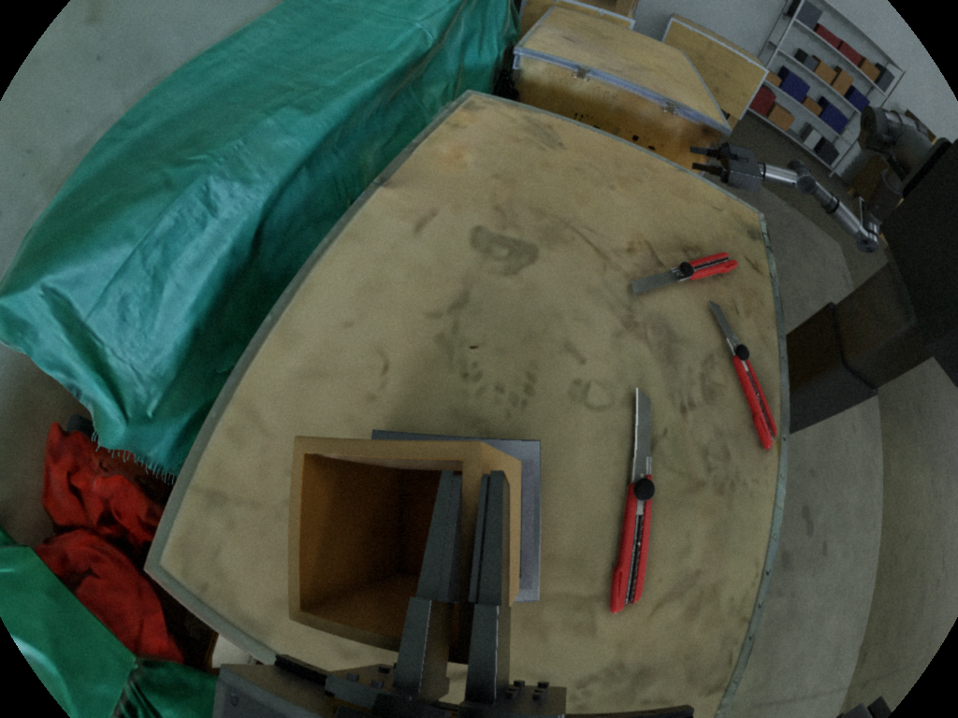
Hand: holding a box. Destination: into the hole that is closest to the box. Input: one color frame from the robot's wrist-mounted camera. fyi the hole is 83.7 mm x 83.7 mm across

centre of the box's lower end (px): [454, 525]
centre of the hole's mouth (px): [466, 523]
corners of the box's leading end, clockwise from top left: [397, 458], [521, 460], [519, 592], [393, 579]
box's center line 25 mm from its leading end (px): [440, 529]
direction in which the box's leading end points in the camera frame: [0.24, 0.33, 0.91]
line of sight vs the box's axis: 18 deg
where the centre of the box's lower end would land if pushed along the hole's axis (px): [451, 524]
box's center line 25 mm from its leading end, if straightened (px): [456, 525]

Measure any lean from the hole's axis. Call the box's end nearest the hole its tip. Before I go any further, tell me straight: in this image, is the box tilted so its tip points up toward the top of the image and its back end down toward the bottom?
Yes

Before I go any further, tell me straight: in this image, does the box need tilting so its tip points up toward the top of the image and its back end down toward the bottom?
No

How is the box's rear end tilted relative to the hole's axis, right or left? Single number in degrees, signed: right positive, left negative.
-20

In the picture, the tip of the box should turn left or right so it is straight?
left

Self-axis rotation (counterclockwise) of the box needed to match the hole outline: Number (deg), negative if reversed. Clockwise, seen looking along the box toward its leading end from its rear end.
0
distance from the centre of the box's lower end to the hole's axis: 10.9 mm
